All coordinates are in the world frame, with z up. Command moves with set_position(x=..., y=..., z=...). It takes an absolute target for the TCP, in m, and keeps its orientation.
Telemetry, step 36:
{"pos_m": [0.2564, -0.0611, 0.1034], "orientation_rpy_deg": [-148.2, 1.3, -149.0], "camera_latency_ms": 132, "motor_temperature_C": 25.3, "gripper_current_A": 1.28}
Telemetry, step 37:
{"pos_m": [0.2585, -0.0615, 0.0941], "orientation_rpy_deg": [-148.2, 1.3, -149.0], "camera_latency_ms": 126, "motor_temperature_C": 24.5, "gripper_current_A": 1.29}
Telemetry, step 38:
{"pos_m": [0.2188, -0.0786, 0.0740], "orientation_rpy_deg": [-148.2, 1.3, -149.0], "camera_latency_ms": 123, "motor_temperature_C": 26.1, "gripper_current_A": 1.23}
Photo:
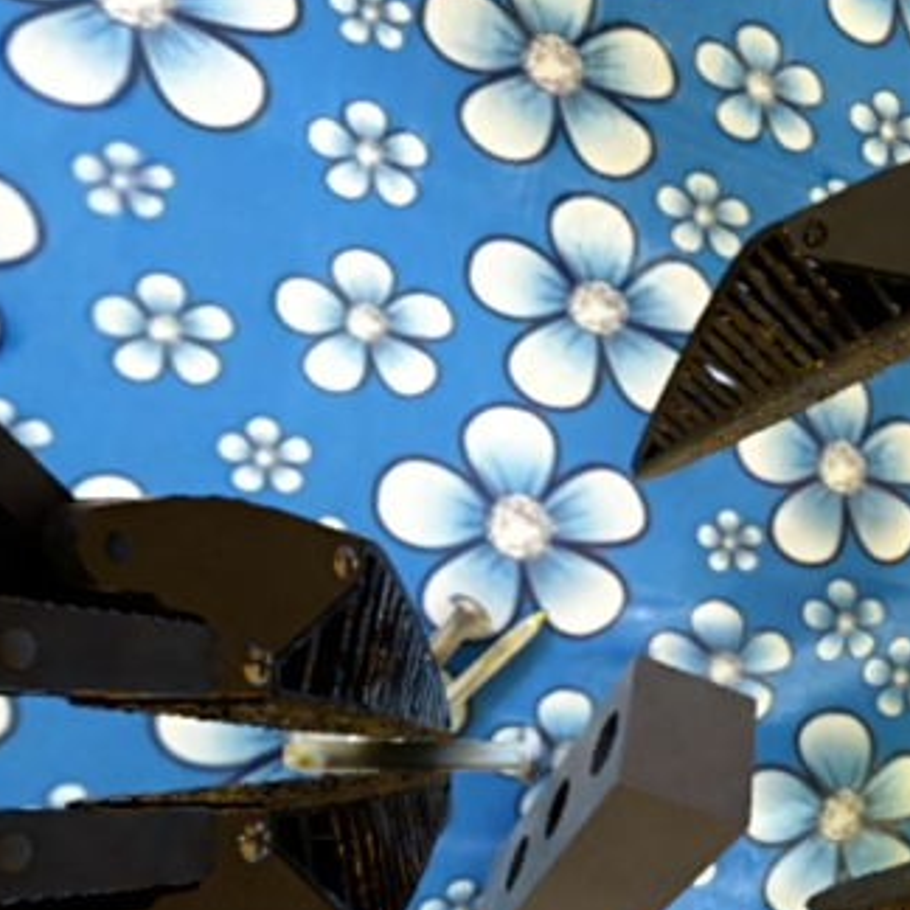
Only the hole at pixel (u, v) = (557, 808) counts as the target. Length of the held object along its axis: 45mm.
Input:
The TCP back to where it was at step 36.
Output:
set_position(x=0.2564, y=-0.0611, z=0.1034)
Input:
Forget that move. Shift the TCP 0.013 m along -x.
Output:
set_position(x=0.2058, y=-0.0786, z=0.0740)
